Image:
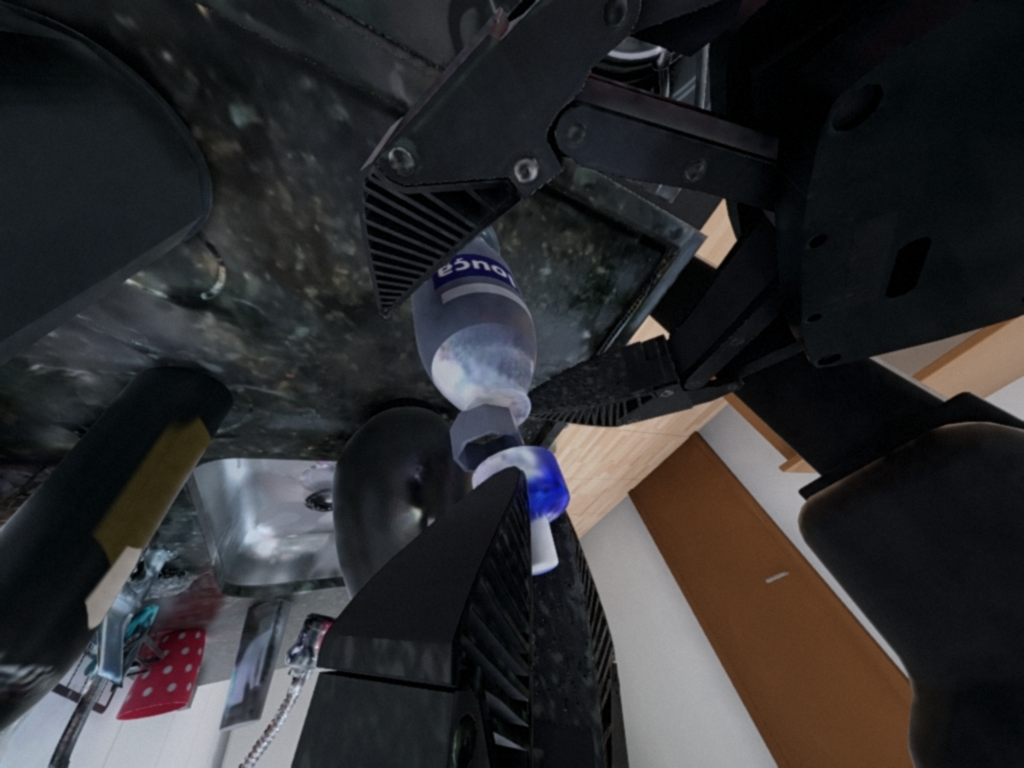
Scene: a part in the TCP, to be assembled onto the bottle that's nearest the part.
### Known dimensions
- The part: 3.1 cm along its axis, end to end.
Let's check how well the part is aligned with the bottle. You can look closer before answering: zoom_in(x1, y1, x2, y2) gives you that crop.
zoom_in(380, 350, 630, 600)
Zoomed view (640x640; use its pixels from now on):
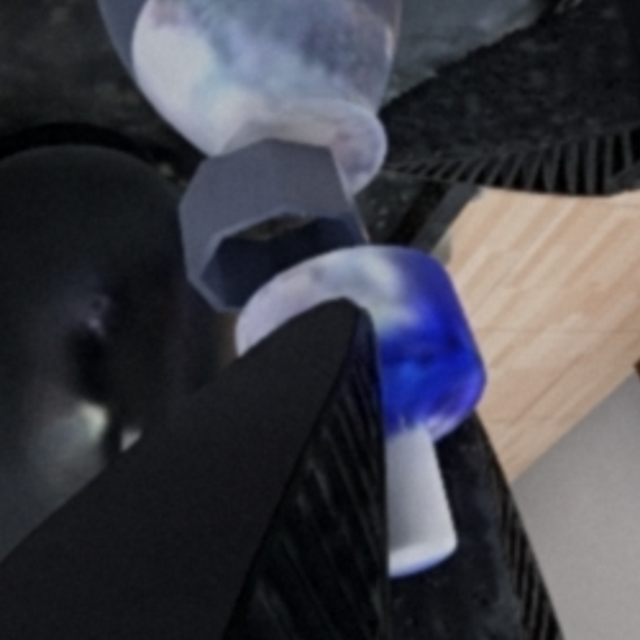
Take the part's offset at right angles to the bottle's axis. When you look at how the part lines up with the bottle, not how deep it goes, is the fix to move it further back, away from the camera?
No
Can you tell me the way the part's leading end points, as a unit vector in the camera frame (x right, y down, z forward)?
[-0.23, -0.66, 0.71]
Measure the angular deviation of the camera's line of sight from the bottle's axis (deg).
56 degrees
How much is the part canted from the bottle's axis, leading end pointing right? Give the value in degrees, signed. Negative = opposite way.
0
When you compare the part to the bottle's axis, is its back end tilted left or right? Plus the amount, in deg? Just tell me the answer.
0 degrees
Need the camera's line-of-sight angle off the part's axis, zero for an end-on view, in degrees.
60 degrees
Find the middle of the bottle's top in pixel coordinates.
(282, 264)
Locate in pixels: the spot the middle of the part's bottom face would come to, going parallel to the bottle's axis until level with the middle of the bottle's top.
(335, 279)
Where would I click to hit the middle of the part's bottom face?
(345, 312)
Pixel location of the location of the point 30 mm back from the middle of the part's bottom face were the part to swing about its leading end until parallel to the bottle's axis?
(413, 550)
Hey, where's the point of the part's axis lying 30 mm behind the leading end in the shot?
(410, 550)
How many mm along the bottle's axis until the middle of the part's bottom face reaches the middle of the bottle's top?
5 mm
